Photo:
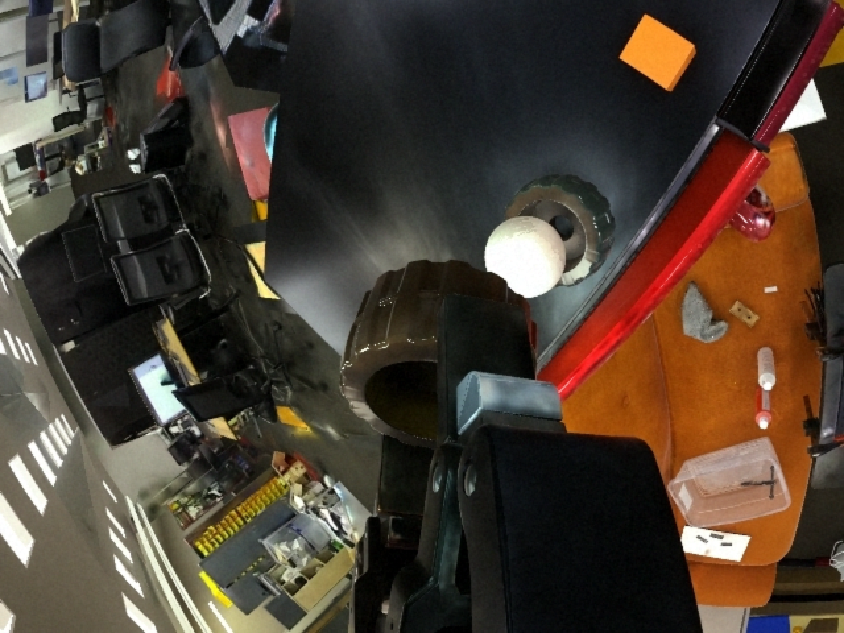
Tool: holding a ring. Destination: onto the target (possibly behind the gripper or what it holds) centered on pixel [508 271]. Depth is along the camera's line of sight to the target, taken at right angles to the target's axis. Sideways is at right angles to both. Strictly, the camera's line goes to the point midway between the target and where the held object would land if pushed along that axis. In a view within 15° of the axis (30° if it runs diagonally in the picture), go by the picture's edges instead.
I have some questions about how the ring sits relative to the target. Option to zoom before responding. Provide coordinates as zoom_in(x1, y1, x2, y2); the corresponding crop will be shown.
zoom_in(320, 190, 610, 480)
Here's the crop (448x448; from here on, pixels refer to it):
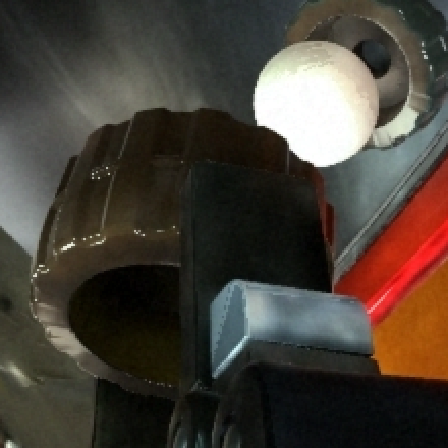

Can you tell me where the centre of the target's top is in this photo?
[290, 125]

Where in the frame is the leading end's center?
[195, 217]

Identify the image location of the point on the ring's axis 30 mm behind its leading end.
[173, 327]

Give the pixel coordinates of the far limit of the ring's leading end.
[127, 280]

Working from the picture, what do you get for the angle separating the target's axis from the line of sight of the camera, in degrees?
33°

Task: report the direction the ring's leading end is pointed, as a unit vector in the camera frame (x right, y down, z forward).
[0.18, -0.68, 0.71]

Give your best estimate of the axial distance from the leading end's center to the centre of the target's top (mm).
46.6 mm

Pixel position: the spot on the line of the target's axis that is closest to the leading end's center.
[199, 200]

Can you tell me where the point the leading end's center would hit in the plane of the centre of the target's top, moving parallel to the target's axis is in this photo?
[285, 140]

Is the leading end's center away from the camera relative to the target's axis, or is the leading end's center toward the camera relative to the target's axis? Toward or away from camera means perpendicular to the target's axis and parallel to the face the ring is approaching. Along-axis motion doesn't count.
away

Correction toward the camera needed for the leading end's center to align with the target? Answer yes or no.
yes

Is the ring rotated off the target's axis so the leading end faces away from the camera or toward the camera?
away

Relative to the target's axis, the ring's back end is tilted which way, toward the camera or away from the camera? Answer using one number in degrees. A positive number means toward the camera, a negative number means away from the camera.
+7

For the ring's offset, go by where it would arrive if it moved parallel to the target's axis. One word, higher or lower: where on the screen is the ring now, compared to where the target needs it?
lower
